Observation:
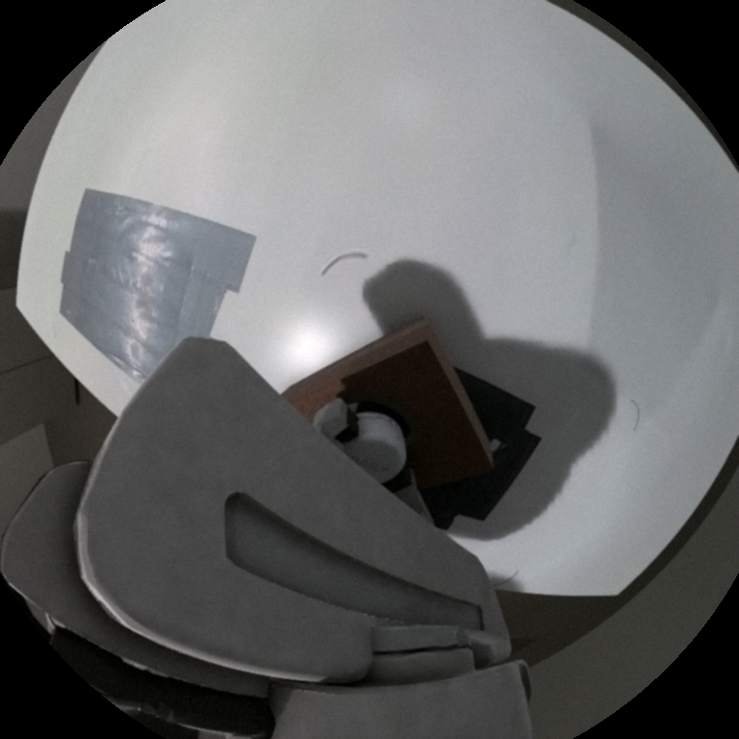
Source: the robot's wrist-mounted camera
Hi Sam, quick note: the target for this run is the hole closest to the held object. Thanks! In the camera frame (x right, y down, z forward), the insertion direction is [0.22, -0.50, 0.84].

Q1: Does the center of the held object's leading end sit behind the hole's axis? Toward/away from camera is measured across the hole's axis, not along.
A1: no

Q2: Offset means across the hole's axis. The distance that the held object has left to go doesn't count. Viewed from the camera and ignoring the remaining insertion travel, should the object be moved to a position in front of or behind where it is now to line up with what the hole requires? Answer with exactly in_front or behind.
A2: behind

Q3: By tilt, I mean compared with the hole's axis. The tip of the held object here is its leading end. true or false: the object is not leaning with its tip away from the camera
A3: false

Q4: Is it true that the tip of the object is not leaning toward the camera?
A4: Yes
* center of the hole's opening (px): [372, 432]
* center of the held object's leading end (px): [367, 440]
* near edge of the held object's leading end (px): [375, 411]
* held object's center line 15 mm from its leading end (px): [369, 458]
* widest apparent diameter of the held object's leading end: 71 px
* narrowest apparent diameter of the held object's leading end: 53 px
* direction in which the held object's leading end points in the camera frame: [-0.08, -0.45, 0.89]
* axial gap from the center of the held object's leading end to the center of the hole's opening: 9.3 mm
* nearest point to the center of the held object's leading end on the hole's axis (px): [368, 443]
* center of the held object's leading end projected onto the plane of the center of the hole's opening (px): [370, 429]
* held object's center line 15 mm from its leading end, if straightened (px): [360, 459]
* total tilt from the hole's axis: 18°
